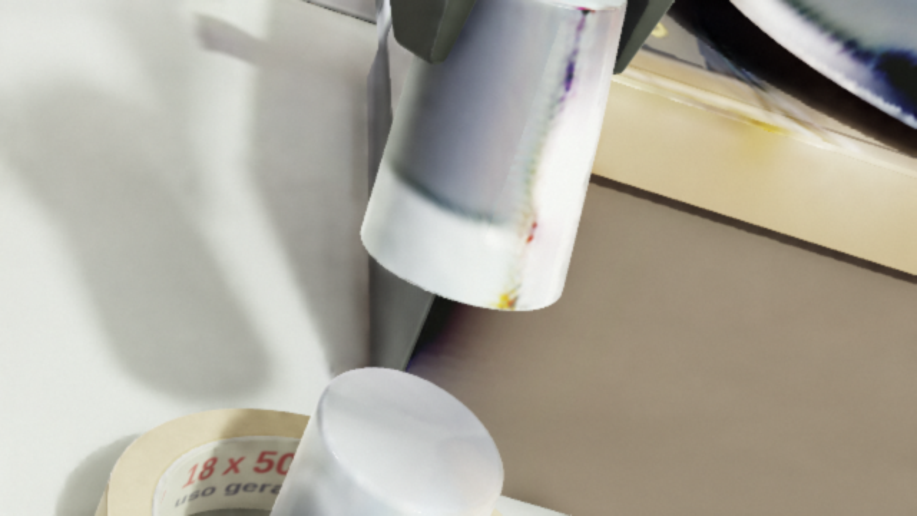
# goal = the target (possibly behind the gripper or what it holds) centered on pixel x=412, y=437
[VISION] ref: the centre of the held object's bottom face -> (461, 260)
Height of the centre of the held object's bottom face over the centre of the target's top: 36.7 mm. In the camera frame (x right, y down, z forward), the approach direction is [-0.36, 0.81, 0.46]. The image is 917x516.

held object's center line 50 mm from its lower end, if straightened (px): (557, 41)
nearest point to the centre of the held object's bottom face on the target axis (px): (479, 286)
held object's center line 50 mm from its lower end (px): (525, 16)

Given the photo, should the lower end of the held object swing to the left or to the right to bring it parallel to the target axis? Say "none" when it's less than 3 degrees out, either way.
left

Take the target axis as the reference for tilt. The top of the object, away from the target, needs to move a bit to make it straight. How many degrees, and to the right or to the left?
9° to the right
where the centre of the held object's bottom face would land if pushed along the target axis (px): (395, 410)
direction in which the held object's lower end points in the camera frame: [-0.24, 0.92, 0.31]

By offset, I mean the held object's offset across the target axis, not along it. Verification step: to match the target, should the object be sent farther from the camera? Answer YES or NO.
NO

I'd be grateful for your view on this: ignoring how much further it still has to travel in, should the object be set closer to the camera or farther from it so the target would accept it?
closer
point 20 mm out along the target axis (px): (448, 356)

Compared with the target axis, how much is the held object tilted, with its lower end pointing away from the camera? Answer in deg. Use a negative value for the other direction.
-9

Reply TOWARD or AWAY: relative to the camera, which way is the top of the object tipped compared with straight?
AWAY
